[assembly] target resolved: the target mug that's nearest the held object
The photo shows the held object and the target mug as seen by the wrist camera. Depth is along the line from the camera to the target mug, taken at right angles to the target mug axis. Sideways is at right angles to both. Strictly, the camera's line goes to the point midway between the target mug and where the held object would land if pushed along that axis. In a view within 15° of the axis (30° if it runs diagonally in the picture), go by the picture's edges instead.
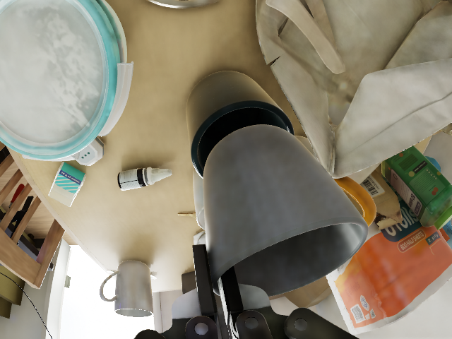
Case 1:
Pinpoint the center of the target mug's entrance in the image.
(245, 152)

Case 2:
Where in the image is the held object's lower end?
(254, 167)

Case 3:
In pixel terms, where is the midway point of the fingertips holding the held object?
(210, 253)

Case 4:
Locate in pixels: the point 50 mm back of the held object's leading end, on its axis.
(275, 220)

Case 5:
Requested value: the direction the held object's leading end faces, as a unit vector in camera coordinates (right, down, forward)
[-0.18, -0.65, 0.74]

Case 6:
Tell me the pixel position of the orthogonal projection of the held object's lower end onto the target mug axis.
(255, 174)

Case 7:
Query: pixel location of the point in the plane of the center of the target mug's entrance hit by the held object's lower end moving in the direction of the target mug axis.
(244, 145)

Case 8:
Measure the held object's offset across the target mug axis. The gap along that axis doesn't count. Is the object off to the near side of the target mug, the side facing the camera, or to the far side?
near
